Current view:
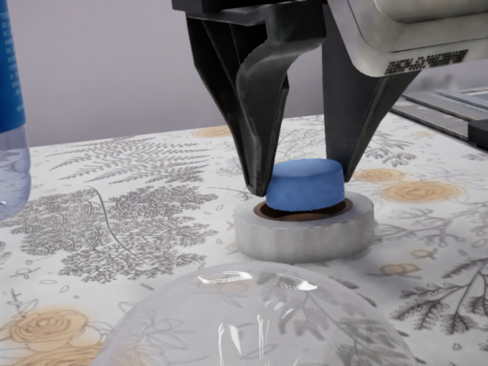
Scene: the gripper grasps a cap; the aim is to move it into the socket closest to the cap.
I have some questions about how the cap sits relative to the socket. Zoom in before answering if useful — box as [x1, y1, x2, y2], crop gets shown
[210, 70, 390, 250]
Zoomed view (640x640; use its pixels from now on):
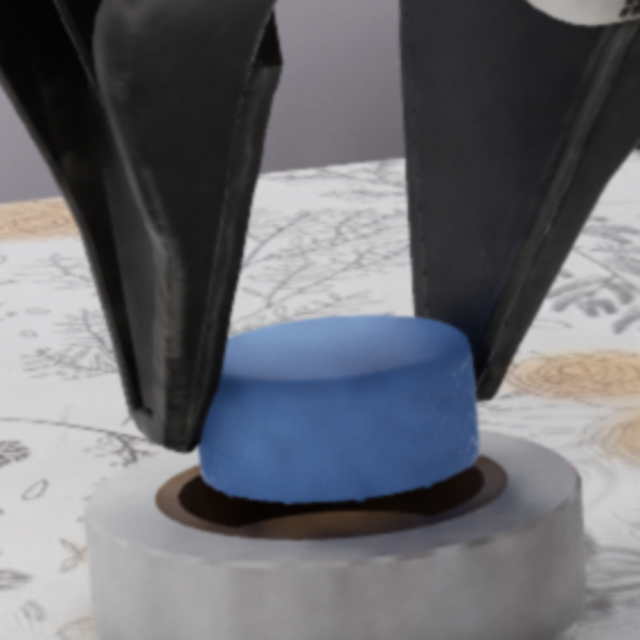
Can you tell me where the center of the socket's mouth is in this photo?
(330, 486)
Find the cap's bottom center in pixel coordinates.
(340, 462)
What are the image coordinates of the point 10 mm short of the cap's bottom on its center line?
(333, 379)
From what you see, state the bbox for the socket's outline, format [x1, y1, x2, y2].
[178, 444, 483, 532]
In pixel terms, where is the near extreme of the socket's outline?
(333, 531)
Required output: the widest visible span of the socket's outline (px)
306
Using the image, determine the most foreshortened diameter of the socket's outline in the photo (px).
86
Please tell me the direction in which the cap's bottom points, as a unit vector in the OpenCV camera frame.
[0.10, 0.96, 0.25]
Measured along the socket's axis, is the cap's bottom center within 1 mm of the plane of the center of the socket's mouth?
no
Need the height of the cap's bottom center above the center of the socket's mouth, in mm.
3.3
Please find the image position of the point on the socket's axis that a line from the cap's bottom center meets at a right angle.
(329, 459)
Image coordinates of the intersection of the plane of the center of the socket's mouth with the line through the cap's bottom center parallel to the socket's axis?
(342, 489)
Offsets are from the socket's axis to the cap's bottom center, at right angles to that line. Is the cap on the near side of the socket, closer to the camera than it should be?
Yes
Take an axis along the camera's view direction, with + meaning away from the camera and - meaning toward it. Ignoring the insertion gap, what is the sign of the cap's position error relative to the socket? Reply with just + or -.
-
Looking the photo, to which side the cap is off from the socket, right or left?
Right
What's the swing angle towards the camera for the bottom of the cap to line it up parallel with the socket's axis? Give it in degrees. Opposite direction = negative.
+0.3
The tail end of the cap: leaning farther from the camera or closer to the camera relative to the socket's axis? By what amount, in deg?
0.3° closer
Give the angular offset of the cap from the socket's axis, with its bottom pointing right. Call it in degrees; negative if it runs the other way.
+1.5
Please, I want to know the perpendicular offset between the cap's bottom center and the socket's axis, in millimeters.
2.0
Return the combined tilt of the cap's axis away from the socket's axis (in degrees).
1.5
